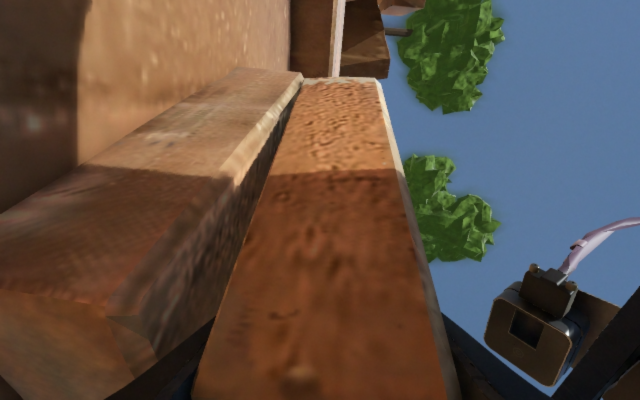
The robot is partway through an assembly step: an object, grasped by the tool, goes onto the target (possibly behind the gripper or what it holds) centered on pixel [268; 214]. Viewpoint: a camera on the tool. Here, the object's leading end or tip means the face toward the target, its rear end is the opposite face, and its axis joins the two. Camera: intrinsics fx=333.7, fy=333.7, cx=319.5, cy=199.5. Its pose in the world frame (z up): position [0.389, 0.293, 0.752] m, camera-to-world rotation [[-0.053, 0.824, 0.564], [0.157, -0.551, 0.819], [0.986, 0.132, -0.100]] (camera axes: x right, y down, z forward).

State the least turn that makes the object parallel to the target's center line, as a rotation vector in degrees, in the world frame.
[5, 5, 0]

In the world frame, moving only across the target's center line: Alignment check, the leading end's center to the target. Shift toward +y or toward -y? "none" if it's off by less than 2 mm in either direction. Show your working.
Move toward the bottom of the picture ≈ -8.2 mm, along [0.77, -0.64, 0.00]
Move away from the viewer ≈ 5.6 mm, along [0.64, 0.77, 0.00]
y: -8.2 × -0.64 + 5.6 × 0.77 = 9.6 mm
Answer: +y

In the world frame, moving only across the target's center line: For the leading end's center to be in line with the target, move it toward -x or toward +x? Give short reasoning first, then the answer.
Move toward the bottom of the picture ≈ -8.2 mm, along [0.77, -0.64, 0.00]
Move away from the viewer ≈ 5.6 mm, along [0.64, 0.77, 0.00]
x: -8.2 × 0.77 + 5.6 × 0.64 = -2.7 mm
Answer: -x

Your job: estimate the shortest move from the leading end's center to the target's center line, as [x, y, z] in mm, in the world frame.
[-2.7, 9.6, 0.0]

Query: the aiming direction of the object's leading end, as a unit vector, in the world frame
[0.09, -0.09, -0.99]

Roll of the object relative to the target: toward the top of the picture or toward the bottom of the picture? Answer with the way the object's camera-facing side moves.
down

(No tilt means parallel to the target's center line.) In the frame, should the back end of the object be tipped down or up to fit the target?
down

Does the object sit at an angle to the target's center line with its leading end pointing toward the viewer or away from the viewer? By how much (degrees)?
1° toward
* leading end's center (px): (288, 233)
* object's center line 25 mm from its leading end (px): (338, 233)
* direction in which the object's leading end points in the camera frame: [-1.00, -0.01, 0.08]
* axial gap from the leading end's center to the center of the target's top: 13.3 mm
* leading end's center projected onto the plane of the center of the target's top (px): (263, 229)
